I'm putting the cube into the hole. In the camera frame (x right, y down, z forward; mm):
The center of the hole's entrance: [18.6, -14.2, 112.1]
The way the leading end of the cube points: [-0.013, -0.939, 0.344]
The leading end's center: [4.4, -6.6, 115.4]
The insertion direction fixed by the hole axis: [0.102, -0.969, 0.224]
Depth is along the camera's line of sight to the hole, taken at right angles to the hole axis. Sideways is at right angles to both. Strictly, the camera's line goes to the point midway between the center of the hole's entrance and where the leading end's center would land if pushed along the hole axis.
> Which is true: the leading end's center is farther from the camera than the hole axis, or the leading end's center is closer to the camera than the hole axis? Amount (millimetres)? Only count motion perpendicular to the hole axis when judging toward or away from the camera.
Farther, 3.9 mm
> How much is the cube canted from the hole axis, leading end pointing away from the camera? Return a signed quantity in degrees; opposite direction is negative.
7
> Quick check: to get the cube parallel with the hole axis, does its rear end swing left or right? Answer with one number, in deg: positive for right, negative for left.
-7
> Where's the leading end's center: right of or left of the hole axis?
Left
